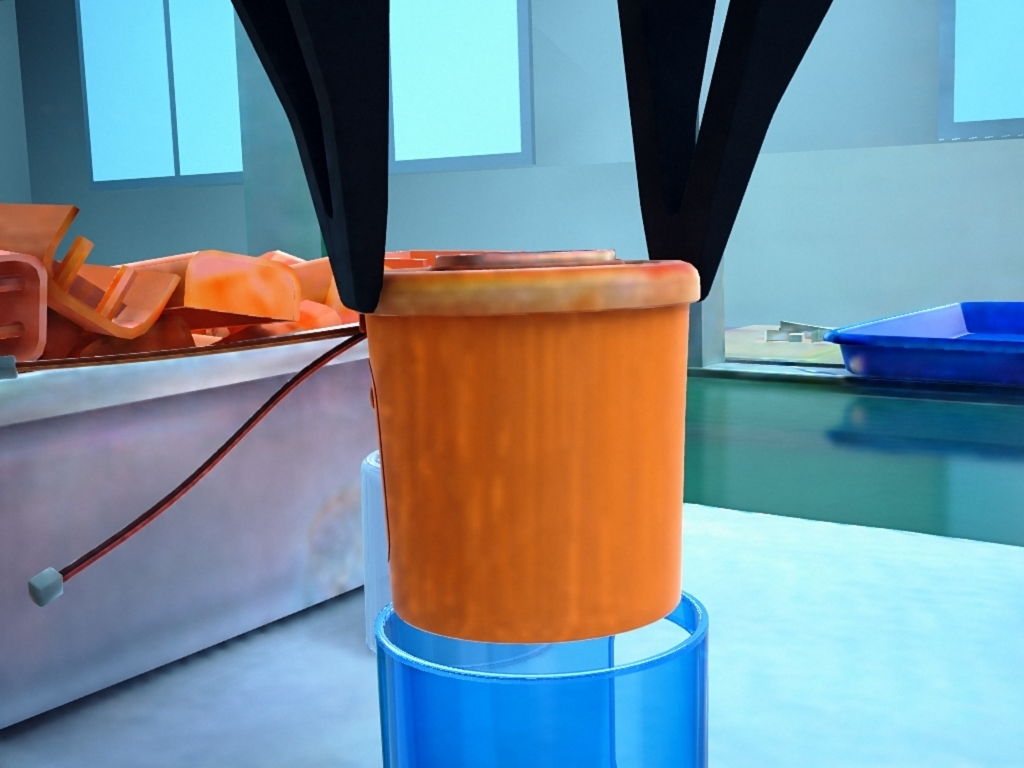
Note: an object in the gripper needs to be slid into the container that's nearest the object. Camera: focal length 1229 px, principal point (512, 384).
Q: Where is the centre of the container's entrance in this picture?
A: (540, 615)
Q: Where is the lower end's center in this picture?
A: (536, 598)
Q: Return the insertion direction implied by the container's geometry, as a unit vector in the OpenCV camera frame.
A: [0.03, 0.99, 0.14]
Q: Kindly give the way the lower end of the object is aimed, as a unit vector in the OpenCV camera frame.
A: [0.03, 0.99, 0.11]
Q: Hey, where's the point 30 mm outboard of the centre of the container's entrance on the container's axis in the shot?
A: (535, 440)
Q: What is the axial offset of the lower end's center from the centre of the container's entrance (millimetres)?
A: 1.7
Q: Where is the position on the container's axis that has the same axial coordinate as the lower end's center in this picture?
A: (540, 606)
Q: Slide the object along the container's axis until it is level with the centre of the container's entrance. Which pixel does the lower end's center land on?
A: (536, 607)
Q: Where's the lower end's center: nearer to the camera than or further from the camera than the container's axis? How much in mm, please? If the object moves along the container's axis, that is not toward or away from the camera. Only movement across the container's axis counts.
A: 4.2 mm further
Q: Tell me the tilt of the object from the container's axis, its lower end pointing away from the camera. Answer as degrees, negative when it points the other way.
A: -1
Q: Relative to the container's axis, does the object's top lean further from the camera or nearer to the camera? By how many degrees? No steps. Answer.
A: 1° further
